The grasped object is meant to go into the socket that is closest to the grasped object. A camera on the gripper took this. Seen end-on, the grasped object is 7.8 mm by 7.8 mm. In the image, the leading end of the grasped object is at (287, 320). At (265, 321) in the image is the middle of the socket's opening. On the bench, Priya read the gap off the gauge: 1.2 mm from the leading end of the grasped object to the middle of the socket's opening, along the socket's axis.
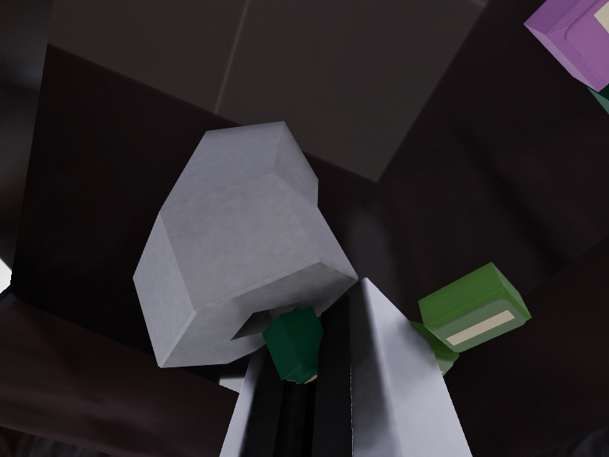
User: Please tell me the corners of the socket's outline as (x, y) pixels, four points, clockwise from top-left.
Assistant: (253, 312), (301, 301), (276, 328), (230, 340)
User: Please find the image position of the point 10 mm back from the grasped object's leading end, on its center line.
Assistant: (309, 368)
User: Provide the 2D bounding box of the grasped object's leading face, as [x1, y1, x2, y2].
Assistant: [261, 306, 312, 333]
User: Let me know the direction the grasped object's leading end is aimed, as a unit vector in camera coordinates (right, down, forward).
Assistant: [-0.42, -0.79, 0.44]
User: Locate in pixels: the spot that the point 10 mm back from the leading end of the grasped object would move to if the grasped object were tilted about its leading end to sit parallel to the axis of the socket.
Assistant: (309, 368)
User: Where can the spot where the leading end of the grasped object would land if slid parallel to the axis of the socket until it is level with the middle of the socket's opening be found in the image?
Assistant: (284, 314)
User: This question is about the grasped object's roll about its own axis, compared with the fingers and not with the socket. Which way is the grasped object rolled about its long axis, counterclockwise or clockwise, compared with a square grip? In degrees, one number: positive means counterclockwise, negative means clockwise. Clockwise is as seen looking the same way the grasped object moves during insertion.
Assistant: 21.4
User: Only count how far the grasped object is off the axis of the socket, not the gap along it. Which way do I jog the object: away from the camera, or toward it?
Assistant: toward
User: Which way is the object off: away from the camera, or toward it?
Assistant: away
